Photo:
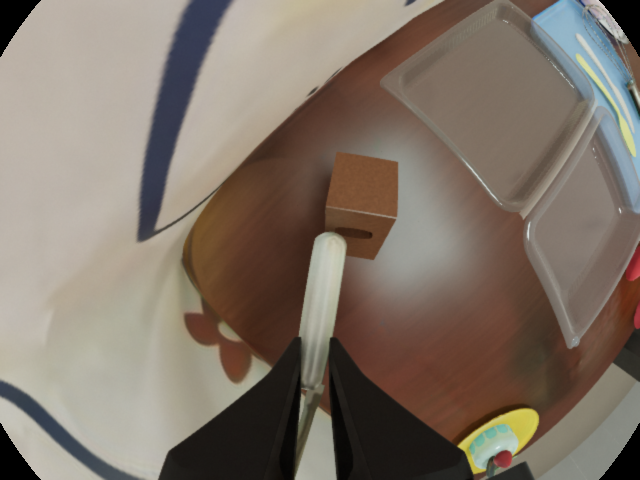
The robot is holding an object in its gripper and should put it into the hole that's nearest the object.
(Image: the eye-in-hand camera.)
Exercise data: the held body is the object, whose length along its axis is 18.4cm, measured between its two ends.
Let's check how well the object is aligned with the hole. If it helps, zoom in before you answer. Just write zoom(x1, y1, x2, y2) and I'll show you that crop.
zoom(260, 180, 430, 350)
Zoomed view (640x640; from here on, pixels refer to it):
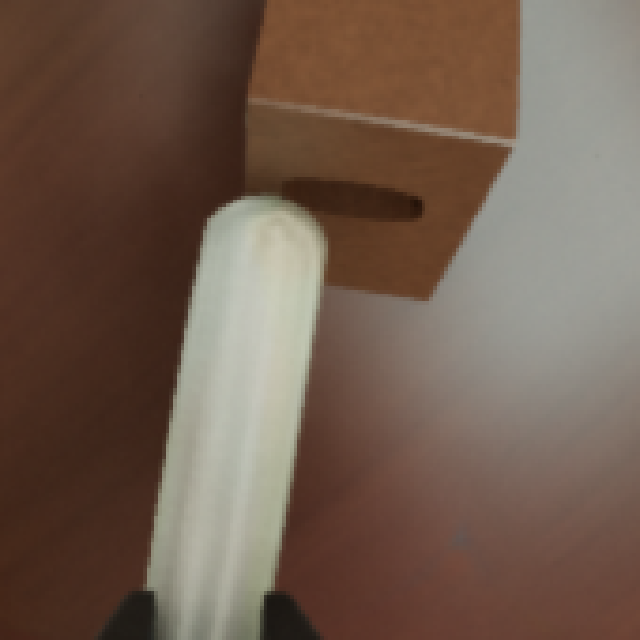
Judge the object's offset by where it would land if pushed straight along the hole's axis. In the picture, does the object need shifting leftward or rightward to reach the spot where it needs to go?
It needs shifting rightward.
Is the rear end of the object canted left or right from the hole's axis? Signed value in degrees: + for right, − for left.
1
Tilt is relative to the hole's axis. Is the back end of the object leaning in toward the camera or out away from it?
toward
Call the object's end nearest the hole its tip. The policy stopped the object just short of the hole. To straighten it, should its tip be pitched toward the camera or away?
Its tip should be pitched toward the camera.
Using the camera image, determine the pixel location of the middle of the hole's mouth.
(353, 200)
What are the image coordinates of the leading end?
(272, 201)
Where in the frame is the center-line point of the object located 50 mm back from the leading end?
(214, 535)
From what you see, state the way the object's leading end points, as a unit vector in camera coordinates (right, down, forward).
[0.16, -0.81, 0.57]
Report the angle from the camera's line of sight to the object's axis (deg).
54 deg
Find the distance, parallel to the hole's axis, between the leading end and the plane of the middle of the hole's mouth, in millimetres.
1 mm
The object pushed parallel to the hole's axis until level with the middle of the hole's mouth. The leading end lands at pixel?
(273, 194)
